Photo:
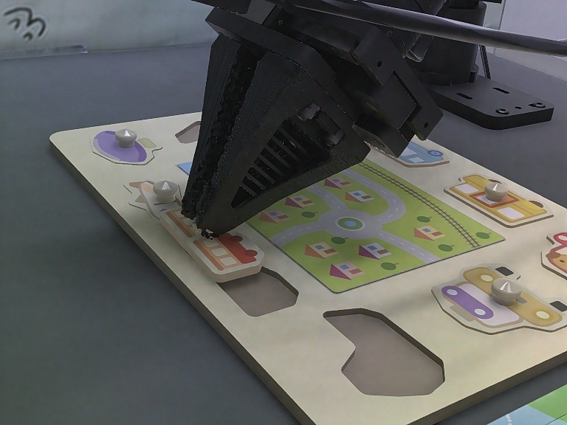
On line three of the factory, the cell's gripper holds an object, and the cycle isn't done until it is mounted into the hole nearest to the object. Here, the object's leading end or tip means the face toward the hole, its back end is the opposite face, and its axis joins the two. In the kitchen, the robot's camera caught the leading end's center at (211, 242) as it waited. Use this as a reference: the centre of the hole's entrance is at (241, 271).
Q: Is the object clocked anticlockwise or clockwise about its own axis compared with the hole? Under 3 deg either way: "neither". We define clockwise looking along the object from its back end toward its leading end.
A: neither

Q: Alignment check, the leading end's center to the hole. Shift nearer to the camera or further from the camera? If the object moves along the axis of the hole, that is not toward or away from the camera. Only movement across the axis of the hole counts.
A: nearer

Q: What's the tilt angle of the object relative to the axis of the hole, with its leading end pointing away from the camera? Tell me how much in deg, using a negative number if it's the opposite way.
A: 0.6

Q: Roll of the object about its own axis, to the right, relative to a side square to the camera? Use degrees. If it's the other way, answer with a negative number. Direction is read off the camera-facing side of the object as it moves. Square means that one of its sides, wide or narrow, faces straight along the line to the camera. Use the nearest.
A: 27.3

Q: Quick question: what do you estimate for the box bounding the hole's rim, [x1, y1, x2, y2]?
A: [184, 236, 296, 314]

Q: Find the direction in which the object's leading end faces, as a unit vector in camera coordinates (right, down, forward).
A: [-0.07, 0.88, 0.46]

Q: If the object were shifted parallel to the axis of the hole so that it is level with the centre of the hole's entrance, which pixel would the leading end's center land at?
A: (211, 245)
